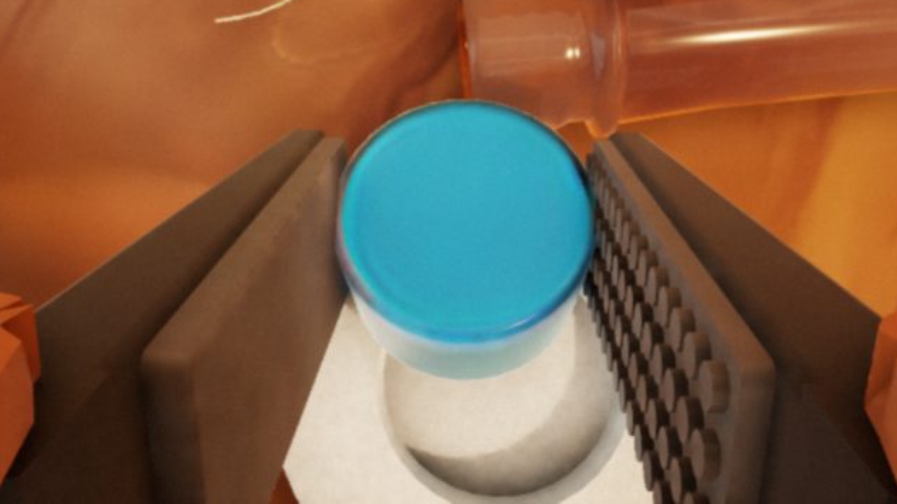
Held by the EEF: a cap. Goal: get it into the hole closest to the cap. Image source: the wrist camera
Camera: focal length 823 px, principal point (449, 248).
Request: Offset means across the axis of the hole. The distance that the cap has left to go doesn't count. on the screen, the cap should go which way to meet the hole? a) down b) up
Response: a
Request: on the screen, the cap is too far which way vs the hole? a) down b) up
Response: b
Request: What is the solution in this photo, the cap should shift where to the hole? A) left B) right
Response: B
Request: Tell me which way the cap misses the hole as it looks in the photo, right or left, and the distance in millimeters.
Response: Left, 5.8 millimeters
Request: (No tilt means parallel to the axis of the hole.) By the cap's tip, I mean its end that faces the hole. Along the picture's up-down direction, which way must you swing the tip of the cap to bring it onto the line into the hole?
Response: Upward
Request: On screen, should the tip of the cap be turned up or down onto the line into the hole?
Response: up
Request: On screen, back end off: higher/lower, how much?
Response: Higher, 17°
